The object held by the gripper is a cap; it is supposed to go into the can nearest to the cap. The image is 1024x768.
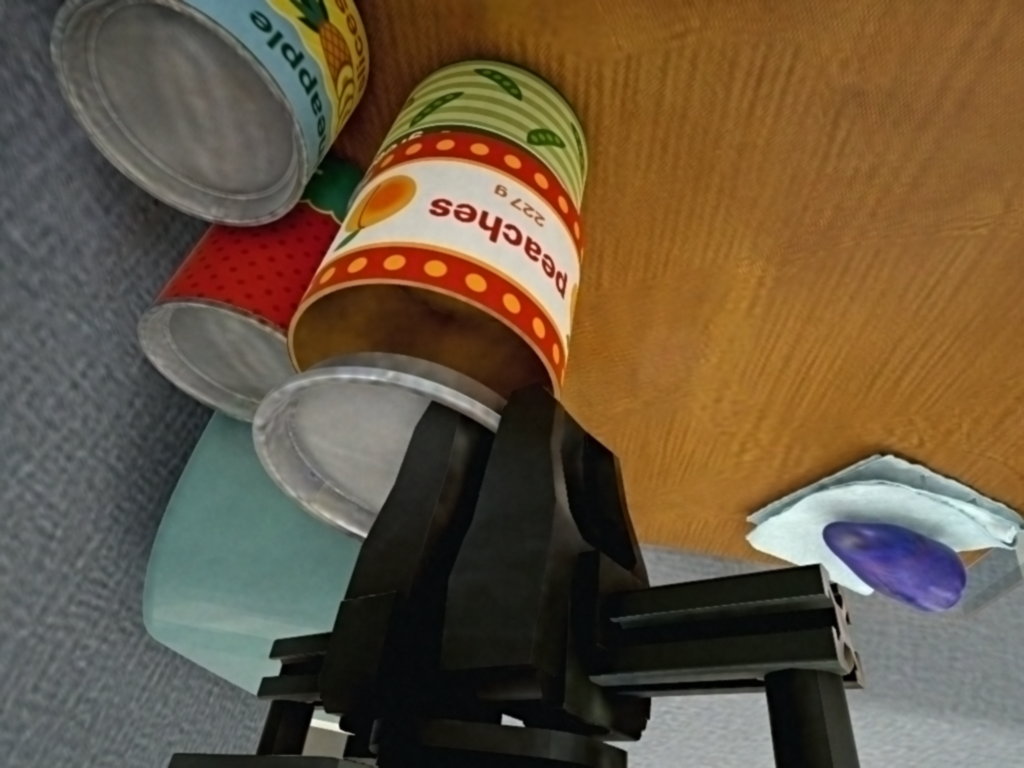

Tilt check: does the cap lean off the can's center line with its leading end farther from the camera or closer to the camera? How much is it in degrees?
Farther, 5°
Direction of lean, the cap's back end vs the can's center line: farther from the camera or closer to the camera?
Closer
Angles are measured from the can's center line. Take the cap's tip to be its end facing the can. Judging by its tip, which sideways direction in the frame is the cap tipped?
Right
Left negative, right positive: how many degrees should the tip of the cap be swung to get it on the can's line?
-3°
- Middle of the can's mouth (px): (423, 382)
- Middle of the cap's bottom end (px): (417, 452)
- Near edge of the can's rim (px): (450, 294)
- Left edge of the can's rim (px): (292, 339)
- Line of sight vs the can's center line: 55°
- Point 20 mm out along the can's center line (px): (398, 453)
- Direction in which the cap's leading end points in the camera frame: [0.21, -0.71, 0.67]
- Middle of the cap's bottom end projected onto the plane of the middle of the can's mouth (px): (438, 386)
